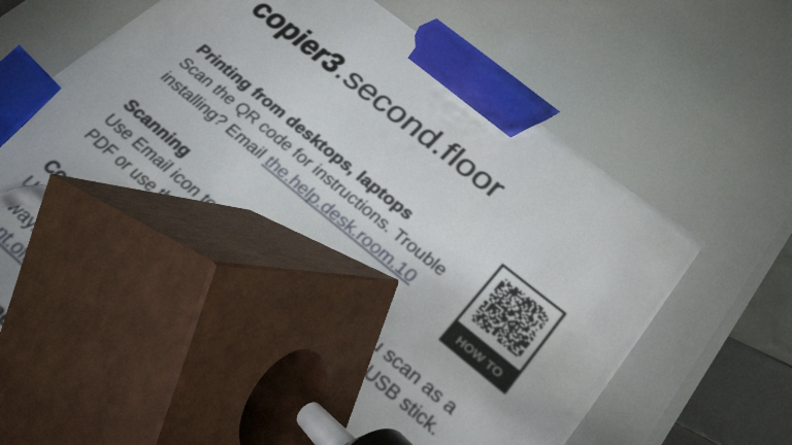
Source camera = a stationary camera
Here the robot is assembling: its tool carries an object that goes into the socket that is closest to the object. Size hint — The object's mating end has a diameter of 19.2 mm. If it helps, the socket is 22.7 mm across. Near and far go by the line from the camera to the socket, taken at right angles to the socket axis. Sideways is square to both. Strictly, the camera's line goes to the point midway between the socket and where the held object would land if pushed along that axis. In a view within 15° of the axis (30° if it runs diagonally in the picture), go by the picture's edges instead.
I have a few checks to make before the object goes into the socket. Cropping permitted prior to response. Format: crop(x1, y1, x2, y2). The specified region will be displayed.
crop(160, 225, 380, 445)
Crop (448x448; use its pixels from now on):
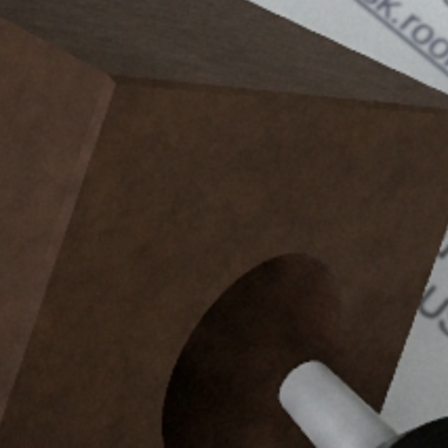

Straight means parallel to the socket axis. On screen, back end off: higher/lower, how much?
Lower, 11.3°

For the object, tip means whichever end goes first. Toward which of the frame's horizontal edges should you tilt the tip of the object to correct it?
Toward the bottom edge

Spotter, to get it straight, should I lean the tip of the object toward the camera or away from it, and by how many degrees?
Toward the camera, 5.3°

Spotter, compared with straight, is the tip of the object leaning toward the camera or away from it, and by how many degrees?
Away from the camera, 5.3°

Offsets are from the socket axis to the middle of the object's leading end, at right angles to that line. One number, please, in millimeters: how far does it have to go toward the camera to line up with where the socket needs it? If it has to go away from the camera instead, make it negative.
+6.3 mm

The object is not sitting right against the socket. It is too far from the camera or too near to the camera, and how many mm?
Too far from the camera, by 6.3 mm.

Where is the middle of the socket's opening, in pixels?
(256, 366)

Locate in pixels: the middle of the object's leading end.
(301, 383)

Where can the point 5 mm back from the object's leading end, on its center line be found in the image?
(331, 414)

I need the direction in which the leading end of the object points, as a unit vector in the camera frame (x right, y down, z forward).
[-0.62, -0.44, 0.65]

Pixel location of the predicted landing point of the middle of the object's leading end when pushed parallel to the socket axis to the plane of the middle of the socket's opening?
(293, 377)

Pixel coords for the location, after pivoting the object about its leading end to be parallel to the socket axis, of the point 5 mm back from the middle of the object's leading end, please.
(340, 407)

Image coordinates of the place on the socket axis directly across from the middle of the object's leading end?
(264, 372)
